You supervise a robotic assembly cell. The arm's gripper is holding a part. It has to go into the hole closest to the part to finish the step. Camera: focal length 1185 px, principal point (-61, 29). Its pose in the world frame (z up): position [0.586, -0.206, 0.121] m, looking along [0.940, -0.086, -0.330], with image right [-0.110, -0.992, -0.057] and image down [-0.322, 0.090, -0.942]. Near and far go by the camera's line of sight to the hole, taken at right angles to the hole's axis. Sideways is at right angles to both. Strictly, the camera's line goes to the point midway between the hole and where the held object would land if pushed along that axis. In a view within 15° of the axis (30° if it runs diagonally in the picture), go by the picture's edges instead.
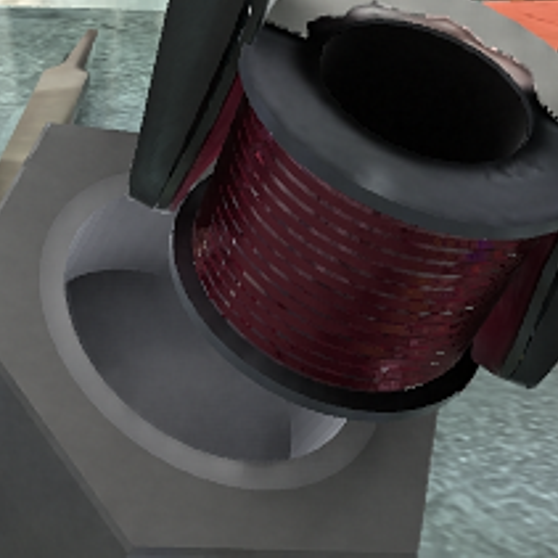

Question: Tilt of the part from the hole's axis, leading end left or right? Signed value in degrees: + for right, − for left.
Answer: 8
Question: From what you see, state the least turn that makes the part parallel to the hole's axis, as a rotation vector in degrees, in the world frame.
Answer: [7, -4, 2]
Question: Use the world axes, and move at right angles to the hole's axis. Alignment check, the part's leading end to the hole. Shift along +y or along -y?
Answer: +y
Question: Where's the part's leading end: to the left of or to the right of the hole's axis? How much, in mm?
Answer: 6 mm right
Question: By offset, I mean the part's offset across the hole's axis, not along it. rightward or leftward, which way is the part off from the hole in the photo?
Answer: rightward
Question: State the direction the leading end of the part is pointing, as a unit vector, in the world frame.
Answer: [0.36, 0.13, -0.92]
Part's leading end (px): (323, 282)
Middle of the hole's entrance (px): (212, 313)
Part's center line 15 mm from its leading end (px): (377, 176)
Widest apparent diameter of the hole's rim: 329 px
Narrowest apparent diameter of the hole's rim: 231 px
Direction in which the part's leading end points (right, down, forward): [-0.12, 0.76, 0.63]
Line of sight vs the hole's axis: 42 deg
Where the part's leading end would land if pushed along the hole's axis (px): (281, 333)
